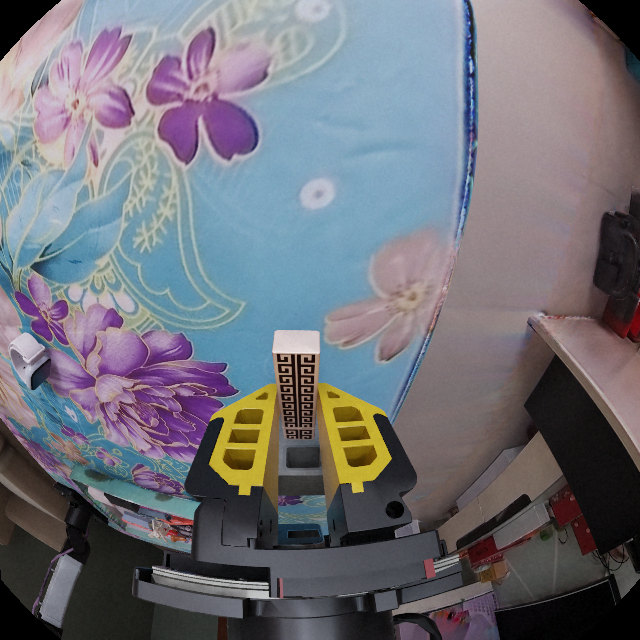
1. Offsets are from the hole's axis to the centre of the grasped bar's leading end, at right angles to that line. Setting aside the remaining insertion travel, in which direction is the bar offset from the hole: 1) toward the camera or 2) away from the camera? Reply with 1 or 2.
2
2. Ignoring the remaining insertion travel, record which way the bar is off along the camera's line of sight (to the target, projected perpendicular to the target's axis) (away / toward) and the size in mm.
Away, 7 mm
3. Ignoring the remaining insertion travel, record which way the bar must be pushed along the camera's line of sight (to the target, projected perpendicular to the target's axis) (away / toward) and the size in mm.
Toward, 7 mm
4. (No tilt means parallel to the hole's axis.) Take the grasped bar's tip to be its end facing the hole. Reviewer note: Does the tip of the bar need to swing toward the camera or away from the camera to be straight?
The tip needs to swing 10° toward the camera.
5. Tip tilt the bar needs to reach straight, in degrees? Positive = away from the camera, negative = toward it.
-10°
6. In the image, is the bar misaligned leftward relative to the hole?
Yes
